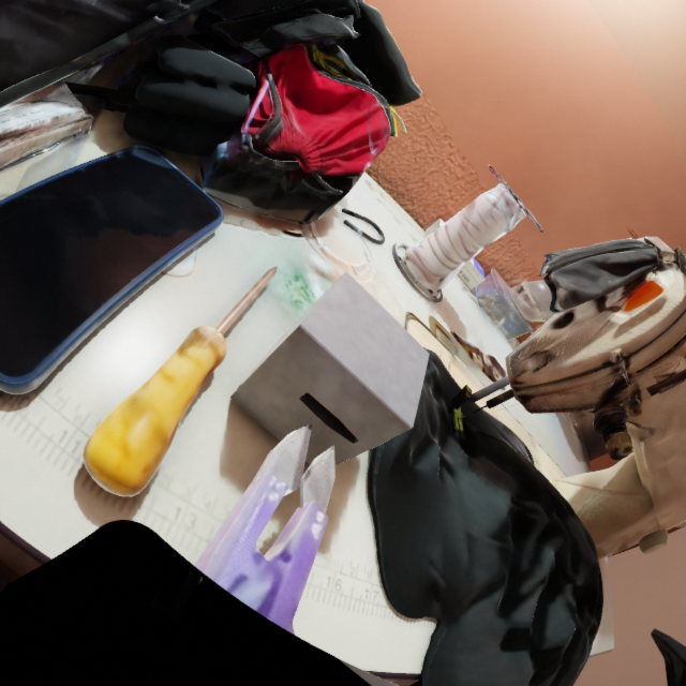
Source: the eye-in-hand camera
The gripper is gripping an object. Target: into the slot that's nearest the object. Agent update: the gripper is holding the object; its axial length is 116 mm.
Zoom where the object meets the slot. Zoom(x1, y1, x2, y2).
zoom(130, 356, 460, 686)
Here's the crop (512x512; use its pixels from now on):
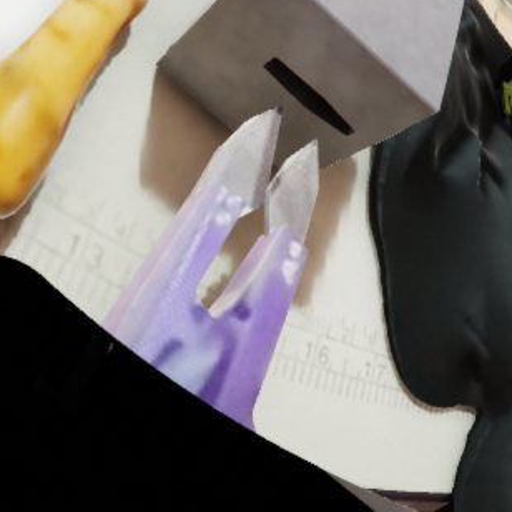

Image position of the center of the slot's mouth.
(310, 99)

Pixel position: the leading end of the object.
(298, 122)

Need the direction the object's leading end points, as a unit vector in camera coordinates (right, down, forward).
[0.21, -0.30, 0.93]

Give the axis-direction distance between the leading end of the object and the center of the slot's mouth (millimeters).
9 mm

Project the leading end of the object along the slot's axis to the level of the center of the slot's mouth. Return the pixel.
(310, 98)

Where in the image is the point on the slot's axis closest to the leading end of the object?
(298, 123)

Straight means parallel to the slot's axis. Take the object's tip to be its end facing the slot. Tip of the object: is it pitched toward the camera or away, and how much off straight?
Away, 16°
